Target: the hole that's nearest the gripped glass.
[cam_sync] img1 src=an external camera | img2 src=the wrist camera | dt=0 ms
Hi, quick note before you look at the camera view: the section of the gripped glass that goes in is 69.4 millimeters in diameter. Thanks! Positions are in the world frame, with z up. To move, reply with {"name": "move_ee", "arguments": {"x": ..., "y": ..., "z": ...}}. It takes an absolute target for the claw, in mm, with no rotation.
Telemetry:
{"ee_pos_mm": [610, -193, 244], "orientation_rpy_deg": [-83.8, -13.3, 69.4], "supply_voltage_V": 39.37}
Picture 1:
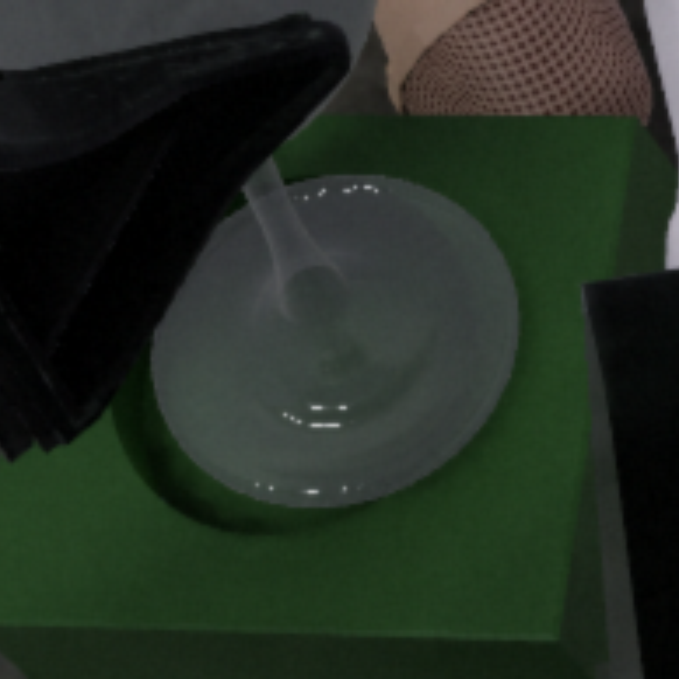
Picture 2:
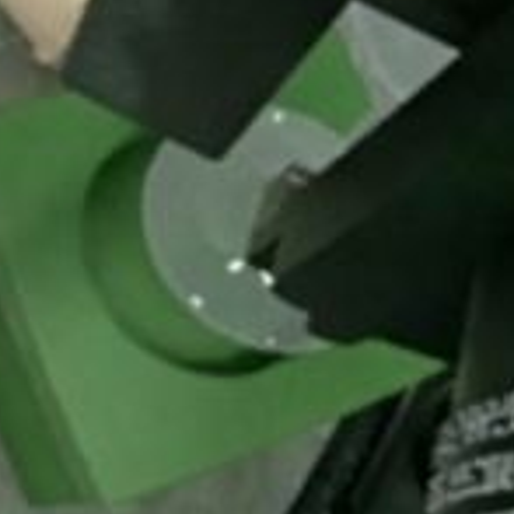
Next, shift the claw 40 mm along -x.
{"name": "move_ee", "arguments": {"x": 570, "y": -193, "z": 244}}
